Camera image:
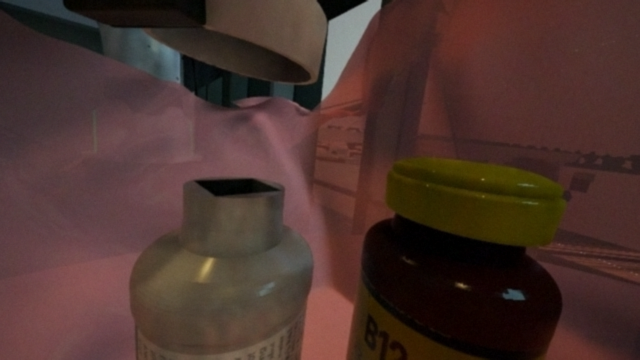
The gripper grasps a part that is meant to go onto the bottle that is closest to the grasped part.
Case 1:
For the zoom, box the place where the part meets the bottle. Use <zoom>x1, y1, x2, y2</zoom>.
<zoom>70, 0, 410, 340</zoom>
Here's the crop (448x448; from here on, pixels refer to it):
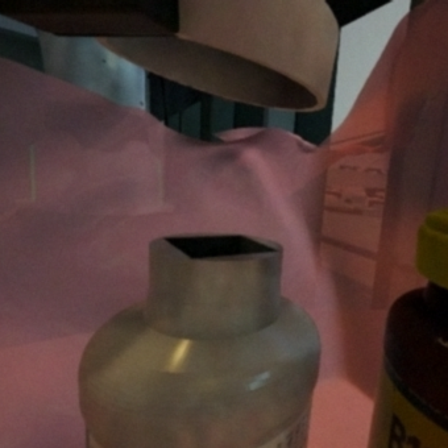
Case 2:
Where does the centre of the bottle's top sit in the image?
(221, 244)
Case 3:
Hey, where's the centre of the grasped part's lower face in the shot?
(224, 80)
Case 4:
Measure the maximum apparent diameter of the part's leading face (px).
245 px
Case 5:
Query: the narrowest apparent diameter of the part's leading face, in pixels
49 px
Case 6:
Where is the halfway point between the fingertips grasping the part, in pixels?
(202, 83)
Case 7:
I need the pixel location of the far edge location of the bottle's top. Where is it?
(221, 232)
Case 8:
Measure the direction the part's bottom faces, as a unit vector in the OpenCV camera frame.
[-0.20, 0.96, 0.21]
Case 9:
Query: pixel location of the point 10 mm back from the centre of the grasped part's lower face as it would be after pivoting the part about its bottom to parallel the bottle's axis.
(227, 21)
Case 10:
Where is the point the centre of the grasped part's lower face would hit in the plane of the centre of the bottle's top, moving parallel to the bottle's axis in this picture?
(216, 257)
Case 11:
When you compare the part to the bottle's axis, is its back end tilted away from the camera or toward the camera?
Toward
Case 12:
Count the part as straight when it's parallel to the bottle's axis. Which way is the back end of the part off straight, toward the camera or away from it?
Toward the camera, by 4.0°.
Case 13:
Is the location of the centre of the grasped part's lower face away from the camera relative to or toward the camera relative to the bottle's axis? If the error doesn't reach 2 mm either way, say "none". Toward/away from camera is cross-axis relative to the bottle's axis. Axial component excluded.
Toward
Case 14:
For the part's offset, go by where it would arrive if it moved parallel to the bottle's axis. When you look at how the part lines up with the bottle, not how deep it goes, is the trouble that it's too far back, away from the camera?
No
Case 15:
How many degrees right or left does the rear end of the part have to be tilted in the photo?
4.4° left.
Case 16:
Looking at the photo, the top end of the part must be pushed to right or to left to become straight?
left
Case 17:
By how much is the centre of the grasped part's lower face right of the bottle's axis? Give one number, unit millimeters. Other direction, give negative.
-1
